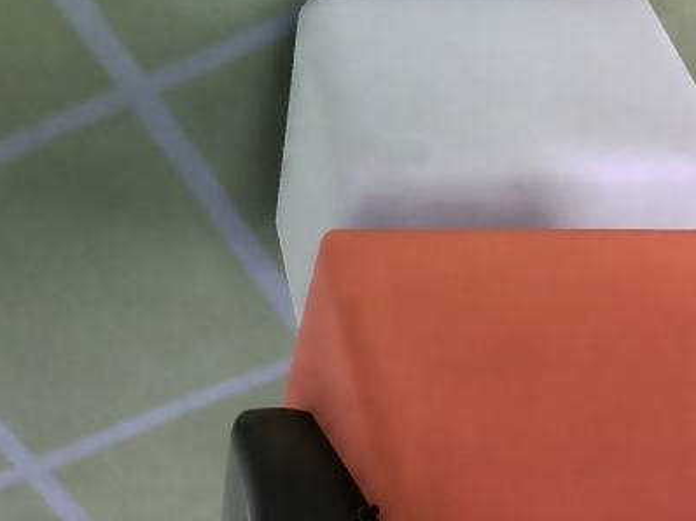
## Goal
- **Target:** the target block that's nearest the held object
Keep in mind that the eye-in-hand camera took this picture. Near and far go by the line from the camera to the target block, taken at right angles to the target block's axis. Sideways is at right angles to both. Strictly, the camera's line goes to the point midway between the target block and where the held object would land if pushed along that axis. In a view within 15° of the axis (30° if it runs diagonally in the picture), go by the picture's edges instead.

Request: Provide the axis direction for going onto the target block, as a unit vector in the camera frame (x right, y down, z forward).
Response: [-0.02, -0.60, 0.80]

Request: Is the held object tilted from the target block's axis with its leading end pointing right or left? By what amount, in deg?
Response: Right, 1.1°

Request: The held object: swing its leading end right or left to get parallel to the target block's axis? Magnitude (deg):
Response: Left, 1.1°

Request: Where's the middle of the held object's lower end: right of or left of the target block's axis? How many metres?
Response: Left, 0.0029 m

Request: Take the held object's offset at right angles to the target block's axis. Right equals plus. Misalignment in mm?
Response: -2.9 mm

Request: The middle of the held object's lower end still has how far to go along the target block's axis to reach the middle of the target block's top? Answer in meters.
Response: 0.0128 m

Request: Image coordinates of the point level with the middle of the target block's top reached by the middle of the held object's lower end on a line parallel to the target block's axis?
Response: (465, 254)

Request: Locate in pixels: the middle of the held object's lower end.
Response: (504, 369)

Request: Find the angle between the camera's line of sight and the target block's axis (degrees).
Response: 49.7°

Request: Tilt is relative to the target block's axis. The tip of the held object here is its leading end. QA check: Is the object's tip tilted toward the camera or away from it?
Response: The tip is tilted 4.5° toward the camera.

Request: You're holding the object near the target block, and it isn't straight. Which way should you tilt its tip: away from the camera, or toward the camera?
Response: away

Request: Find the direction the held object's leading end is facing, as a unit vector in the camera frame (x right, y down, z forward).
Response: [-0.03, -0.66, 0.75]

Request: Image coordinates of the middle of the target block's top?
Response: (519, 304)

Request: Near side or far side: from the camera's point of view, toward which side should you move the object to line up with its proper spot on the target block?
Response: Far side

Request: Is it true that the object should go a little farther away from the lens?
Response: Yes

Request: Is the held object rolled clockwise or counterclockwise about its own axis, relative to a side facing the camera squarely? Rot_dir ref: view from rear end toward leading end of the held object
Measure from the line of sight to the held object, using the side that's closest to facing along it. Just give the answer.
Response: Clockwise

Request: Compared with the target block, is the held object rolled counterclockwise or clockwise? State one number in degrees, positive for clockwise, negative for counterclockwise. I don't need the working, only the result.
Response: 2.3

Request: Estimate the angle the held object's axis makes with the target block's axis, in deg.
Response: 4.6°

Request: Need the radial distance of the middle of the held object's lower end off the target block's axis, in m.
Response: 0.0086 m
